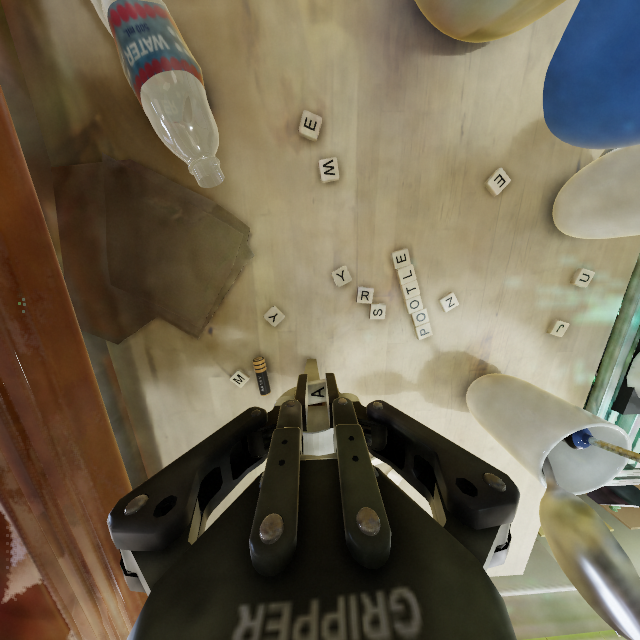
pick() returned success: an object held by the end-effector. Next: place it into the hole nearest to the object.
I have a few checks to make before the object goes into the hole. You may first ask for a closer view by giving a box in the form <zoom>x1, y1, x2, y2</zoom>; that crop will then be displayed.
<zoom>260, 340, 360, 440</zoom>
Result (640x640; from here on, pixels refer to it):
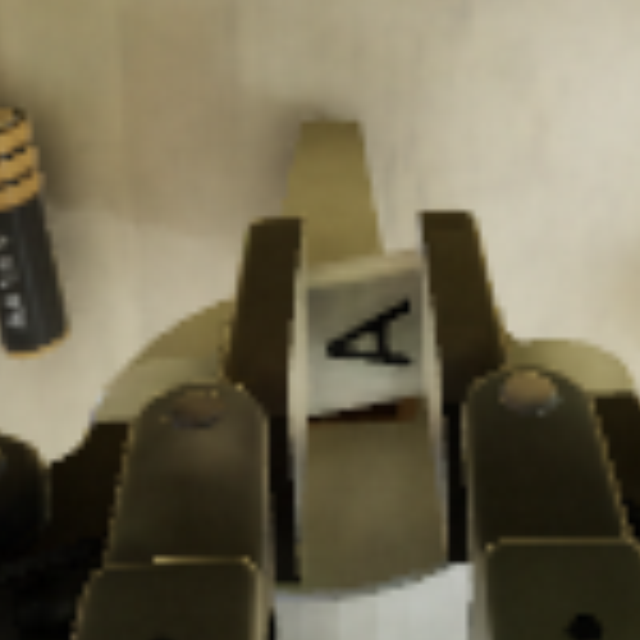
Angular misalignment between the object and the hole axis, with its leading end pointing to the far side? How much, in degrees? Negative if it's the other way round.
2
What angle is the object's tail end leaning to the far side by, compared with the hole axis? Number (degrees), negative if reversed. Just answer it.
-2
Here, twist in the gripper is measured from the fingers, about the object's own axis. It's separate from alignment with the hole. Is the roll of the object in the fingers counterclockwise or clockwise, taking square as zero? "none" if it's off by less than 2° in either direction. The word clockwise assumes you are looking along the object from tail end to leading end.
Counterclockwise
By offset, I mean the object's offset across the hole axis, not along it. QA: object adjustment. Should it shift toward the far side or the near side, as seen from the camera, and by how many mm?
Far side, 3 mm
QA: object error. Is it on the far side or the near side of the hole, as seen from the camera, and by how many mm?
Near side, 3 mm
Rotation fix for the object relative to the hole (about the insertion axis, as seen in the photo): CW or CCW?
CW
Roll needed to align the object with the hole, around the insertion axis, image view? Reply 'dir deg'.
cw 13
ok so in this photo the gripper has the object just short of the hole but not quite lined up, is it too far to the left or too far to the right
too far to the right
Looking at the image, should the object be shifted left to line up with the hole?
Yes
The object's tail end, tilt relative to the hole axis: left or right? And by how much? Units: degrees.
0°
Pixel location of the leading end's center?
[364, 396]
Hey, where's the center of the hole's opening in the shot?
[323, 407]
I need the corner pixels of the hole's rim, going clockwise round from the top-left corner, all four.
[249, 396], [398, 389], [400, 418], [246, 425]
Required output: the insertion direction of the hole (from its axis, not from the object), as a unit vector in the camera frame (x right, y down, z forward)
[0.03, 0.97, 0.24]
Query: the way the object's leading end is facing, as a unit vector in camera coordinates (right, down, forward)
[0.02, 0.96, 0.27]
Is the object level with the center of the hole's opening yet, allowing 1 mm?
No
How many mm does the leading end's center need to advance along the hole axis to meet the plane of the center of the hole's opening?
4 mm
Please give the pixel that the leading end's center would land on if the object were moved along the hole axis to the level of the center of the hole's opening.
[365, 420]
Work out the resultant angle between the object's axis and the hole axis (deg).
2°
